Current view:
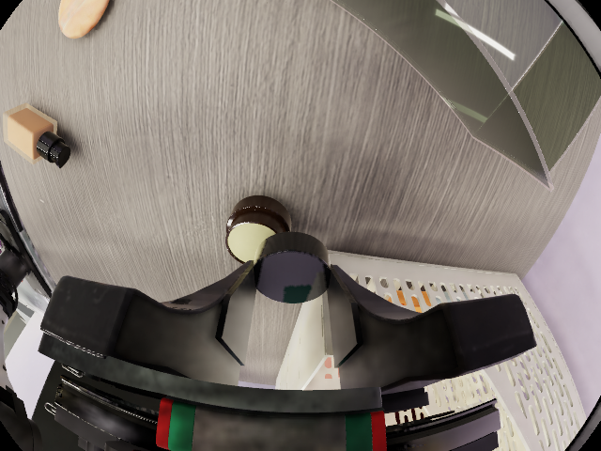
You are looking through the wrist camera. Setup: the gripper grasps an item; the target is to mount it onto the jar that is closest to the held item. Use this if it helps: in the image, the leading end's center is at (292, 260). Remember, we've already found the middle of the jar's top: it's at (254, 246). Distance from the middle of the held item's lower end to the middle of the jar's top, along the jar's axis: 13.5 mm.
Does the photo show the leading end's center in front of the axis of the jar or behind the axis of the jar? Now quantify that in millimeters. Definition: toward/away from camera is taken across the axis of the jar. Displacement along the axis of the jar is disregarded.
5.7 mm in front

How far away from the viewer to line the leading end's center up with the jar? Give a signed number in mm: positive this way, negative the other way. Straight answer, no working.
5.7

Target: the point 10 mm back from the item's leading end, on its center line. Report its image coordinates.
(291, 273)

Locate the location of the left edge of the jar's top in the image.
(224, 241)

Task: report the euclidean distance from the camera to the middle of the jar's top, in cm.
16.3 cm

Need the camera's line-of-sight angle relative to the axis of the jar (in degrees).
42

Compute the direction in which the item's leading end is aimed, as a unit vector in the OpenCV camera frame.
[0.00, -0.59, 0.81]

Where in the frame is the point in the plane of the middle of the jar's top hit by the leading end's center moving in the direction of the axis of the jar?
(293, 246)

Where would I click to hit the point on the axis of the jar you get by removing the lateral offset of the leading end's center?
(250, 260)

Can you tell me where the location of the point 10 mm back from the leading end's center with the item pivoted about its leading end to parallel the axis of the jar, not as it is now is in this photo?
(291, 272)
